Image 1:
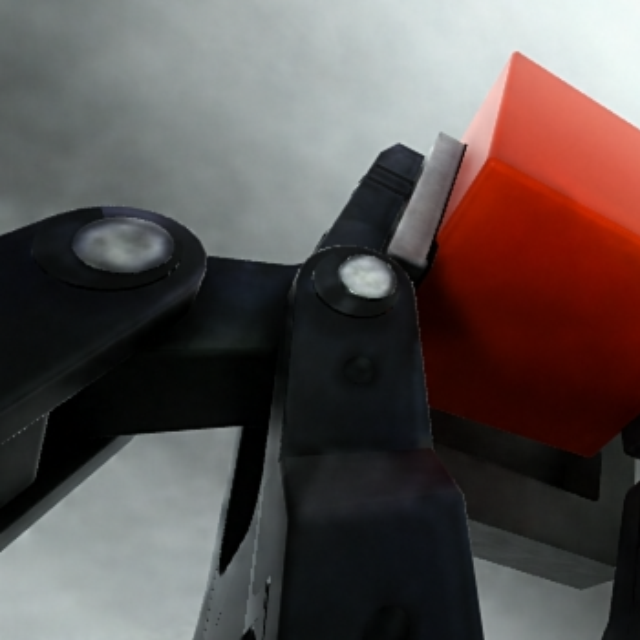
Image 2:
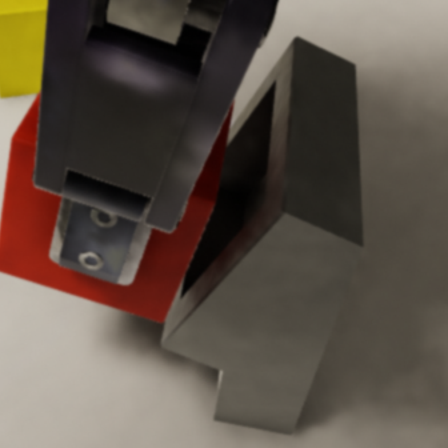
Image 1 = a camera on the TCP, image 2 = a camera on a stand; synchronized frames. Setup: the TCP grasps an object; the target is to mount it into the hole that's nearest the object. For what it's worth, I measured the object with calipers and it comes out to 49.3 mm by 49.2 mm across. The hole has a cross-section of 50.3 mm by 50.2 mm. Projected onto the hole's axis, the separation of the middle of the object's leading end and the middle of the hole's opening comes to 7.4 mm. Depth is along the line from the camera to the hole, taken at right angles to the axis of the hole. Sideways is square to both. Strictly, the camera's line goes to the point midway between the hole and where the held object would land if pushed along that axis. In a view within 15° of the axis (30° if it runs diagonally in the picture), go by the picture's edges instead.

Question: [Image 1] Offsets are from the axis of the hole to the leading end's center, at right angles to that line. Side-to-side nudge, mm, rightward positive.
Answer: 9 mm
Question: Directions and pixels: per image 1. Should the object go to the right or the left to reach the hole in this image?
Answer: The right
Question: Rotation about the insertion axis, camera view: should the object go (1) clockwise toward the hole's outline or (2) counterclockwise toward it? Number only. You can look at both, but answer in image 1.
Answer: 1
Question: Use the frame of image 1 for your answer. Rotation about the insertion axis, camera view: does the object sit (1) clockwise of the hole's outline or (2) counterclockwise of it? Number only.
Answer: 2
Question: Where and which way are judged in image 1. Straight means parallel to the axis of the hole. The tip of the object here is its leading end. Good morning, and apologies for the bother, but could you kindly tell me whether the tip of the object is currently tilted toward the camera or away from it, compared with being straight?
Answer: Toward
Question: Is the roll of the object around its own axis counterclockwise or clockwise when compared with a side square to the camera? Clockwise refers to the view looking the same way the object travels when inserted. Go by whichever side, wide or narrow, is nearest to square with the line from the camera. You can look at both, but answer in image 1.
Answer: counterclockwise
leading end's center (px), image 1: [493, 323]
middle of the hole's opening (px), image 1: [520, 355]
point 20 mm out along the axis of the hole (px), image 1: [562, 314]
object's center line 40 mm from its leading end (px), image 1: [595, 196]
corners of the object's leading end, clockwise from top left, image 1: [416, 214], [578, 289], [590, 461], [344, 383]
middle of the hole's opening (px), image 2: [228, 188]
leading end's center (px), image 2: [201, 204]
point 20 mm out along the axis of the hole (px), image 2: [166, 161]
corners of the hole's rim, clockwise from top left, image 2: [276, 78], [264, 203], [179, 300], [203, 178]
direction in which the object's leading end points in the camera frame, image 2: [0.95, 0.31, 0.02]
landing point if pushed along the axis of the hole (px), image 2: [224, 214]
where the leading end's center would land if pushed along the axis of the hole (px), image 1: [480, 339]
